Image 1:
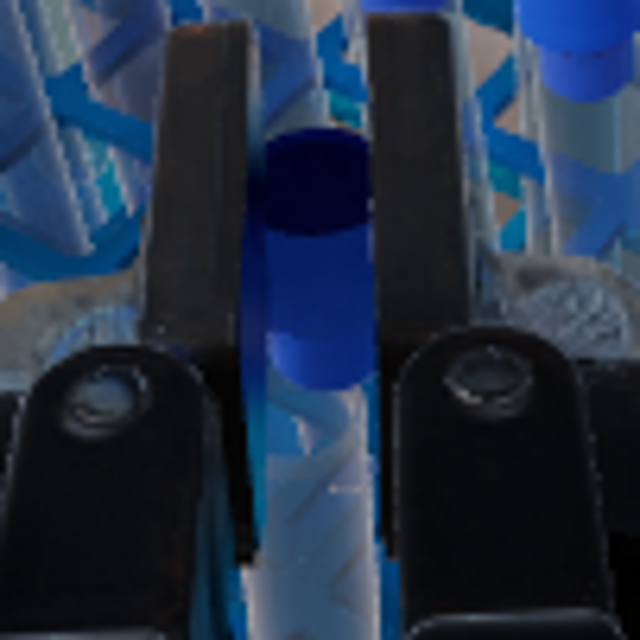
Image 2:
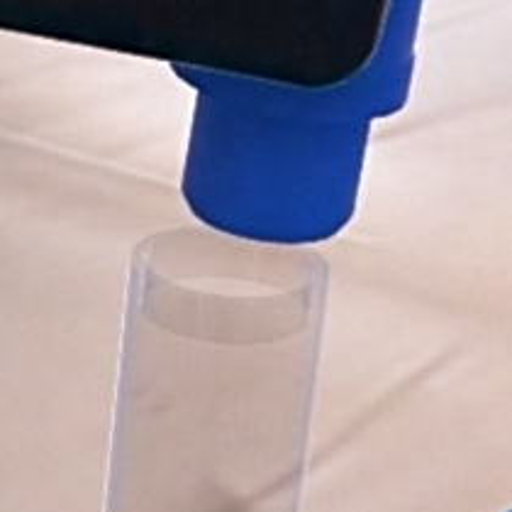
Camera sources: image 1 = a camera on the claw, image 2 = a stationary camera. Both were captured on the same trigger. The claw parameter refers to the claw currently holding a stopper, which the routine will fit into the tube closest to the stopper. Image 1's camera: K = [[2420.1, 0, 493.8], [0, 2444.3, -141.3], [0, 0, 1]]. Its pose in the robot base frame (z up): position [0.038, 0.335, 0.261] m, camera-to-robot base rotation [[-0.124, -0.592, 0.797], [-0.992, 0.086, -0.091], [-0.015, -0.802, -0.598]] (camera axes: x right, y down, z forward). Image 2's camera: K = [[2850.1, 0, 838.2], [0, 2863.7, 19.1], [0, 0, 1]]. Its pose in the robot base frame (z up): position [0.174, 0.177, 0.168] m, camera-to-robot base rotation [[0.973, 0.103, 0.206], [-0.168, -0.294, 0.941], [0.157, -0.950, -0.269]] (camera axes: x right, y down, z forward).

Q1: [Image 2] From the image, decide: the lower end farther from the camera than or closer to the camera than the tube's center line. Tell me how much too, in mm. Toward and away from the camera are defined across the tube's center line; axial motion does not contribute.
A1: closer, 3 mm
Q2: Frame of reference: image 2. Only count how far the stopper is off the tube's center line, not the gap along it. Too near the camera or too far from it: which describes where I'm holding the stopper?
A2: Too near the camera.
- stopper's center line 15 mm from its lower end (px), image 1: x=319, y=216
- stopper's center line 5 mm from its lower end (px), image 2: x=279, y=133
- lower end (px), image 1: x=330, y=353
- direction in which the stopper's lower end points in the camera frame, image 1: [0.02, 0.84, 0.55]
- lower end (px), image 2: x=265, y=214
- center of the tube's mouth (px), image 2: x=231, y=264
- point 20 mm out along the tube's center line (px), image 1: x=278, y=239
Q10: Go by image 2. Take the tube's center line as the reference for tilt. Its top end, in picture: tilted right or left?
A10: right
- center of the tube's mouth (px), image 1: x=294, y=410
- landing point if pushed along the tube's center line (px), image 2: x=257, y=288
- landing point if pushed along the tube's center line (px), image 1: x=333, y=391
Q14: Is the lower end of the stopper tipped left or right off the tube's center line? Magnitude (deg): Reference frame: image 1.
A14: 0°
